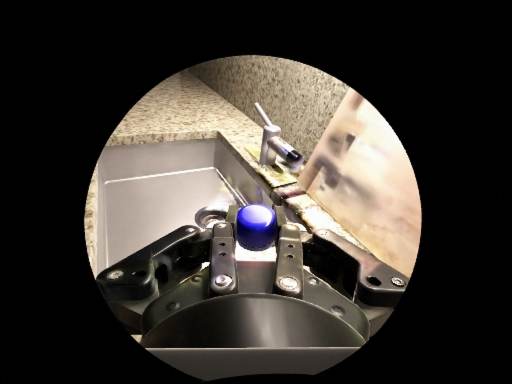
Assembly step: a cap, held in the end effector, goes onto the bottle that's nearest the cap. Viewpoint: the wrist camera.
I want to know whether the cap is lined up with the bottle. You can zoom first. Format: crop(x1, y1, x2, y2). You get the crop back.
crop(190, 180, 290, 280)
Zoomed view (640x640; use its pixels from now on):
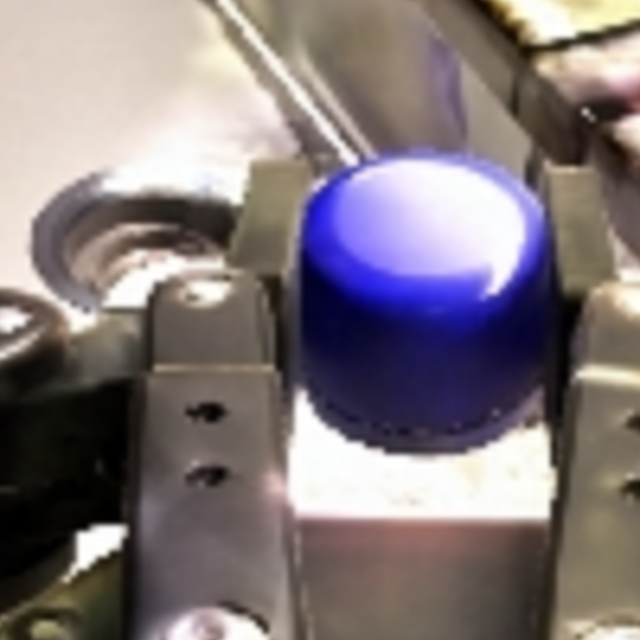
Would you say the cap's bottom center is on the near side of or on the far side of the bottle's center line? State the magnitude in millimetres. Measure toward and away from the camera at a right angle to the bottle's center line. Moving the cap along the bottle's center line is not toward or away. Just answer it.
4.4 mm to the far side
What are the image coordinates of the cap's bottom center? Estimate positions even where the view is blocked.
(423, 365)
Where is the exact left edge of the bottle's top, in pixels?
(296, 435)
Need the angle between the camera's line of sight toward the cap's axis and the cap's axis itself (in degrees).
45
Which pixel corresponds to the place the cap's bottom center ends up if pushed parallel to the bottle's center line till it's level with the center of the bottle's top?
(412, 429)
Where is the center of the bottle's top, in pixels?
(396, 453)
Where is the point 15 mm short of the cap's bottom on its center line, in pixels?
(422, 273)
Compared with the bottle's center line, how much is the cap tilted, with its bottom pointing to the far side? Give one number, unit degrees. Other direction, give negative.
0
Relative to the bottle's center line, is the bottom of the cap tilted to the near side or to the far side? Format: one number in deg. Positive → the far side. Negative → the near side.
0
